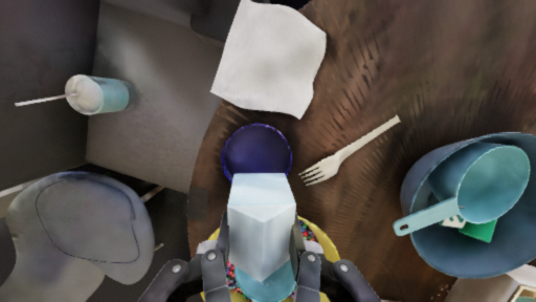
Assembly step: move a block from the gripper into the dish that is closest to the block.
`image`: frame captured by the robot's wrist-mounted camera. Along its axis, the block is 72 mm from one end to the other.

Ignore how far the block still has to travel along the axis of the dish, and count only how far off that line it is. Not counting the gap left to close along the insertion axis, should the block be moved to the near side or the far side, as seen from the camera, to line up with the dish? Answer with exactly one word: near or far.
near
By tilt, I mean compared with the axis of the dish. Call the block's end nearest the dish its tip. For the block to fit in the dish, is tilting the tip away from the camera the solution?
Yes
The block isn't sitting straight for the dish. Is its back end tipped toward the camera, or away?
Away
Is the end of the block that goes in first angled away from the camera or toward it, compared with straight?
toward
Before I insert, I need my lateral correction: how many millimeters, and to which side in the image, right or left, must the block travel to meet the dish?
9 mm, left
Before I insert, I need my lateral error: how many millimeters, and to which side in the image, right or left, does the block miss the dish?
9 mm, right
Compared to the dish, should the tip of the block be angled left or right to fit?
Right.
